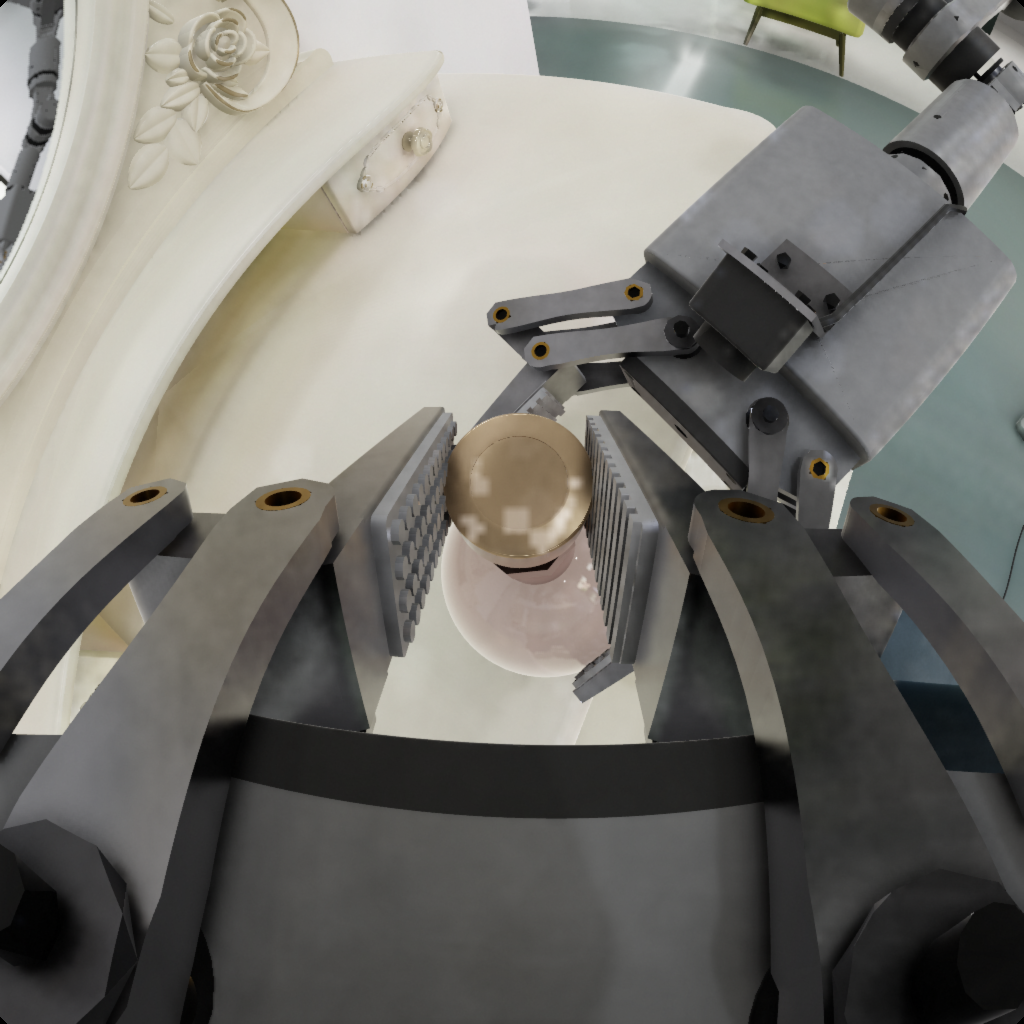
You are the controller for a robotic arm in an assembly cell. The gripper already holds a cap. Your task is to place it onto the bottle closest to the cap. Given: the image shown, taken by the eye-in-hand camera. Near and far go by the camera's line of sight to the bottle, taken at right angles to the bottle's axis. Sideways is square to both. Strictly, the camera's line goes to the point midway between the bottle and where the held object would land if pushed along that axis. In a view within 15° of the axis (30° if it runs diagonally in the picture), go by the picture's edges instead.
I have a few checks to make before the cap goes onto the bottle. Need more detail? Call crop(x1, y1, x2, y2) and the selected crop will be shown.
crop(420, 400, 640, 620)
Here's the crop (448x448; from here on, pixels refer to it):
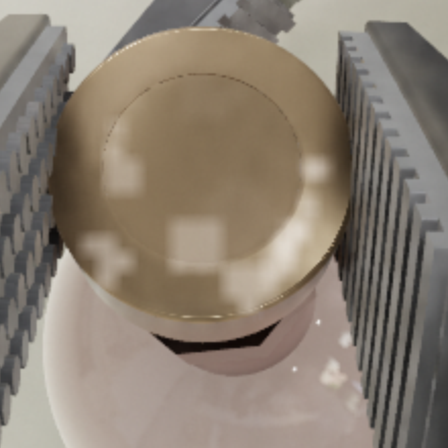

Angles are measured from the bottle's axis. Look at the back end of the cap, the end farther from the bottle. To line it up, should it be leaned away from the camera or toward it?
Away

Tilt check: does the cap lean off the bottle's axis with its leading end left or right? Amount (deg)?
left, 6.2°

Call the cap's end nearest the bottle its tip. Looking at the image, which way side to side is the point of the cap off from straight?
Left

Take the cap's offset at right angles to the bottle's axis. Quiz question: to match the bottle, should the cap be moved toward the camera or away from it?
Toward it

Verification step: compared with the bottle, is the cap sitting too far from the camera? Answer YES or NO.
YES

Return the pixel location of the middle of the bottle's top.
(209, 250)

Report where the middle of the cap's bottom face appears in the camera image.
(203, 206)

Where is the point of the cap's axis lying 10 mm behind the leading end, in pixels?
(202, 179)

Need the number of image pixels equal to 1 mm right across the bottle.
9.1

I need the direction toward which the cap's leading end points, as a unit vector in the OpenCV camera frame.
[0.03, 0.24, 0.97]

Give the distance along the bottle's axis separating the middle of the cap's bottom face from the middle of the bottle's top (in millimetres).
5 mm

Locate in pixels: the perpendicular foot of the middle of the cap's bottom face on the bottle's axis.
(203, 239)

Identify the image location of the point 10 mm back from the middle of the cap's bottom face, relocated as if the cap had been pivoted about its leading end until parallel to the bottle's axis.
(189, 179)

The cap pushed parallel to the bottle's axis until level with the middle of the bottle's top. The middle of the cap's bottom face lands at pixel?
(209, 218)
